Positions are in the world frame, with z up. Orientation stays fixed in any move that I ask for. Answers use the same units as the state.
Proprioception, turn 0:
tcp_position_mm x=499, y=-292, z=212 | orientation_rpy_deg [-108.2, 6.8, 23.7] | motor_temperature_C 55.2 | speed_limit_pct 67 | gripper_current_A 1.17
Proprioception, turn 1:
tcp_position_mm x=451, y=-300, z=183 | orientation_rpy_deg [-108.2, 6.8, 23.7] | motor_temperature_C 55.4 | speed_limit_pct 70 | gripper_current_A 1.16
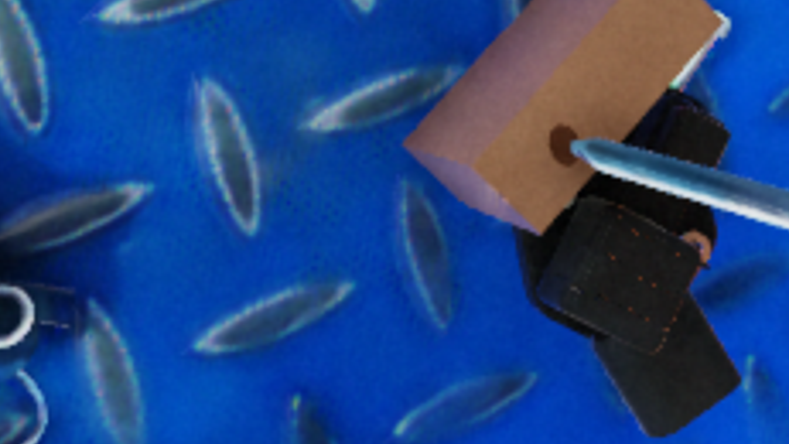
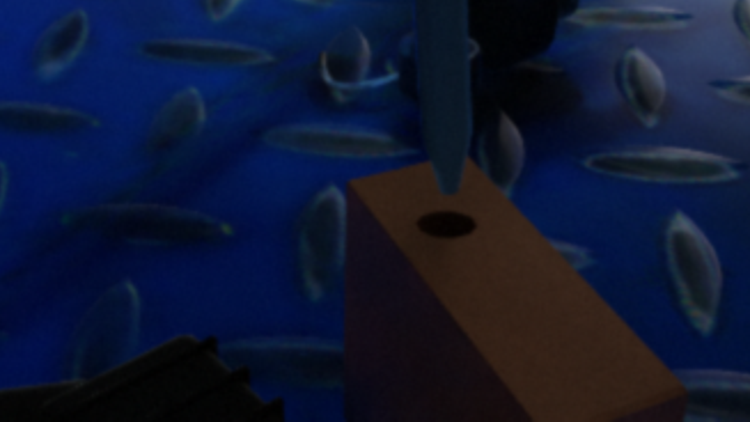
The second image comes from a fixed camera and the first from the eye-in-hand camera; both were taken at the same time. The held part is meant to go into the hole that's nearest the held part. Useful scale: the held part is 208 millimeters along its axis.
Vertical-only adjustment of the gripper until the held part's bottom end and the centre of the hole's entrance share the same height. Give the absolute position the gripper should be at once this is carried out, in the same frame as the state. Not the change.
x=451, y=-300, z=178
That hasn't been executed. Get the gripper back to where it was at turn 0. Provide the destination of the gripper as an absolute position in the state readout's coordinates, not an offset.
x=499, y=-292, z=212
